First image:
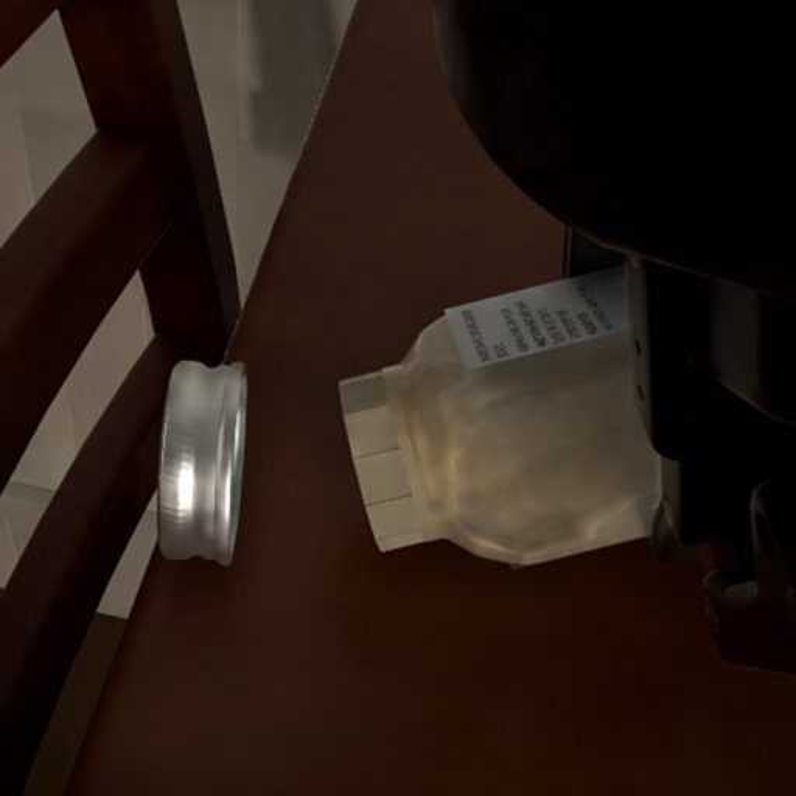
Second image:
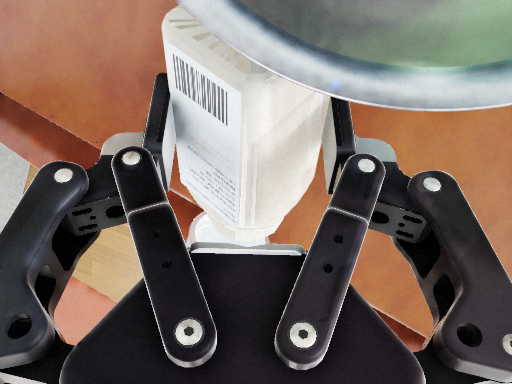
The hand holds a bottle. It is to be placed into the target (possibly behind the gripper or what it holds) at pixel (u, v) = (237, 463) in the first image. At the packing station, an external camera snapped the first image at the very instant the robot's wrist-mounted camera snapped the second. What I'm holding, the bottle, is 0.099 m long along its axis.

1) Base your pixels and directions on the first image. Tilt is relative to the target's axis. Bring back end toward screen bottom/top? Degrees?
Toward screen bottom, 18°

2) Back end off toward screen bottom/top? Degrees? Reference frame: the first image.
Toward screen top, 18°

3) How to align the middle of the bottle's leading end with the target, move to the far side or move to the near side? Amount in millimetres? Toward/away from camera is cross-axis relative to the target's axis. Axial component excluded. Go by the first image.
far side, 4.0 mm

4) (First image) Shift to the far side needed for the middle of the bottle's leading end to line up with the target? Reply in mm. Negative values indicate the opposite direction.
+4.0

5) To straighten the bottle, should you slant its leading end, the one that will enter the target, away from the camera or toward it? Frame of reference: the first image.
toward

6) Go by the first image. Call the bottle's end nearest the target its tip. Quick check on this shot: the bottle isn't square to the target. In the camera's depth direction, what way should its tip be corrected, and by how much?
Toward the camera, 6°

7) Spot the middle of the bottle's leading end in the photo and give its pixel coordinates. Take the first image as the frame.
(360, 465)

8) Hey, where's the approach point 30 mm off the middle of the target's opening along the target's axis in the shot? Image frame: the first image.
(386, 472)

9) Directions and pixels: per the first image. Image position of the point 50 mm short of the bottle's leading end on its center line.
(603, 404)

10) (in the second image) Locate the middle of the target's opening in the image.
(230, 237)

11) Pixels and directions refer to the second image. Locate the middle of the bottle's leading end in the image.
(245, 208)

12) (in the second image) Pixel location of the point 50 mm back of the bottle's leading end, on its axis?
(249, 132)

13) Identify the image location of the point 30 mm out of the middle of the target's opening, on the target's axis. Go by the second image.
(248, 193)

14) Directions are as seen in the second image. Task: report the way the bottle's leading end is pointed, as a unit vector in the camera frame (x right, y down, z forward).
[-0.04, 0.60, 0.80]

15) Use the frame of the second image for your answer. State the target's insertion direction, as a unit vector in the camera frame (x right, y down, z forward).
[-0.29, 0.71, 0.64]

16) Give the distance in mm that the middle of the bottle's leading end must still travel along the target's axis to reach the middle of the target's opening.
24.5 mm

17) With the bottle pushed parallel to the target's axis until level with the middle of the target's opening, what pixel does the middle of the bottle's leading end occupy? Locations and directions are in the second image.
(231, 244)

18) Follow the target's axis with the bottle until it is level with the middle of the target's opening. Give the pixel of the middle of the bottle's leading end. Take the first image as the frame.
(237, 457)

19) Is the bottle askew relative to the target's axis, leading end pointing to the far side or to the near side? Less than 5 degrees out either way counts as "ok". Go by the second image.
far side

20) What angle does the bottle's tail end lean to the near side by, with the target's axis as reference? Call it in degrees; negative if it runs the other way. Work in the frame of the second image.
+15
